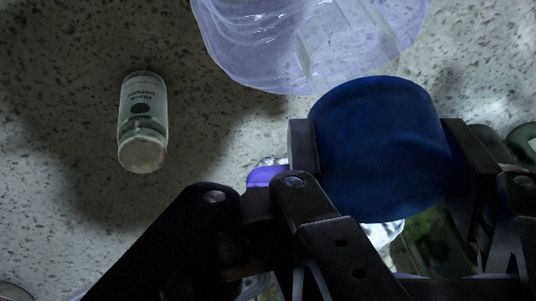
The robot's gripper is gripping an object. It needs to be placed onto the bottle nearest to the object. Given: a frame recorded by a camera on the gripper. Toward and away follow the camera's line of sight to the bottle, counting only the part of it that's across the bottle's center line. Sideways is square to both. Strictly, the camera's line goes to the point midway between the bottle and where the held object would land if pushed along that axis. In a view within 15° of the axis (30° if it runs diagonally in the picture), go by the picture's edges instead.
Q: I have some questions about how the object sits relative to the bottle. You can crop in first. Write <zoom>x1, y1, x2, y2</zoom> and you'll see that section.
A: <zoom>220, 10, 510, 300</zoom>
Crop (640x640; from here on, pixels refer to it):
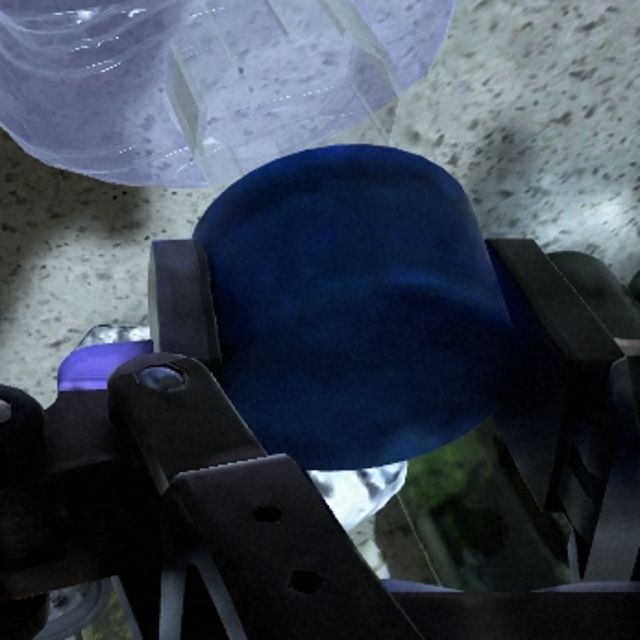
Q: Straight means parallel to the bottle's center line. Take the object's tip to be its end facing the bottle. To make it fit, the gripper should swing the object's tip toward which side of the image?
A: Left
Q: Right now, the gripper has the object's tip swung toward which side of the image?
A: Right
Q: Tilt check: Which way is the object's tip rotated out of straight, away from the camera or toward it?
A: The tip is rotated 6° toward the camera.
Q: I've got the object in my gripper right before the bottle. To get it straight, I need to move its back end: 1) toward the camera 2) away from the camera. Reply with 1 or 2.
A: 1
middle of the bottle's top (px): (300, 129)
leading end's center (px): (327, 244)
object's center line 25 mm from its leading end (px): (357, 383)
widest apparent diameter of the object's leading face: 289 px
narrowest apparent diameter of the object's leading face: 186 px
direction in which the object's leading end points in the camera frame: [-0.04, -0.78, 0.63]
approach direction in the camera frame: [-0.17, -0.64, 0.75]
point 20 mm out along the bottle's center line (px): (339, 198)
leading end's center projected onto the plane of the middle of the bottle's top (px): (273, 140)
